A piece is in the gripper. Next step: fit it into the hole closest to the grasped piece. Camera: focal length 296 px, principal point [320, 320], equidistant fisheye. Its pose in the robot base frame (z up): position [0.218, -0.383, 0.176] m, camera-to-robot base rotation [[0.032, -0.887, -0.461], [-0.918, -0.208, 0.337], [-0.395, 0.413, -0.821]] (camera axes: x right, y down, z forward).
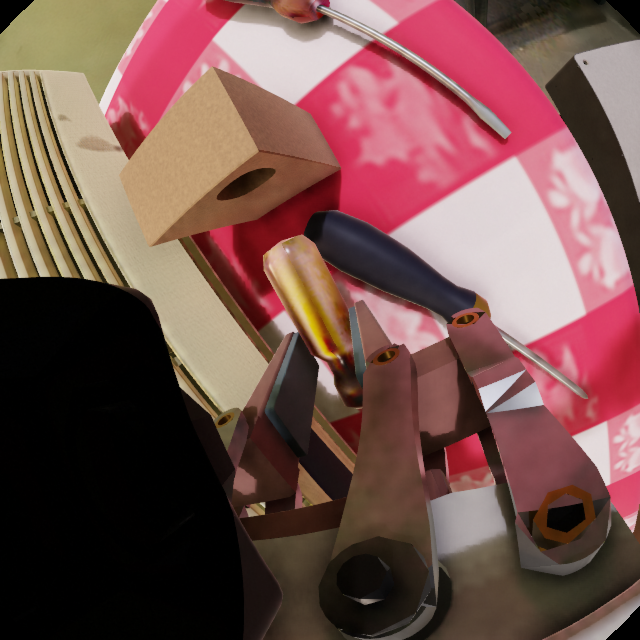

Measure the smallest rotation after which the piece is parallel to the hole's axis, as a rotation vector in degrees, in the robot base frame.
[0, 0, -1]
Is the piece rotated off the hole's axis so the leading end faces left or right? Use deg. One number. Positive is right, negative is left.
-1
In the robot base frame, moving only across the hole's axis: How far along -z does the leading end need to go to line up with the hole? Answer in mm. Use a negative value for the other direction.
-12
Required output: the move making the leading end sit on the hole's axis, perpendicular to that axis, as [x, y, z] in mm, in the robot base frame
[2.8, -4.6, 11.7]
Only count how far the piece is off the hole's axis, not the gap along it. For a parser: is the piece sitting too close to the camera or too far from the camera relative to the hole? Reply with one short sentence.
It is too far from the camera.
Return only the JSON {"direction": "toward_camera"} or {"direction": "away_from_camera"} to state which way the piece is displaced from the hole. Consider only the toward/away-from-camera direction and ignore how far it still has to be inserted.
{"direction": "away_from_camera"}
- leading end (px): [280, 241]
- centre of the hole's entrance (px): [246, 184]
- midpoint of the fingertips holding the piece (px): [333, 339]
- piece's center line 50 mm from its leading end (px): [335, 341]
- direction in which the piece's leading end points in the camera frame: [-0.47, -0.86, -0.20]
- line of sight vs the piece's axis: 85°
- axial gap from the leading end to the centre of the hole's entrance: 25 mm
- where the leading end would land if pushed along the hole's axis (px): [254, 189]
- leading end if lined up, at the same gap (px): [275, 240]
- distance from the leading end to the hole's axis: 13 mm
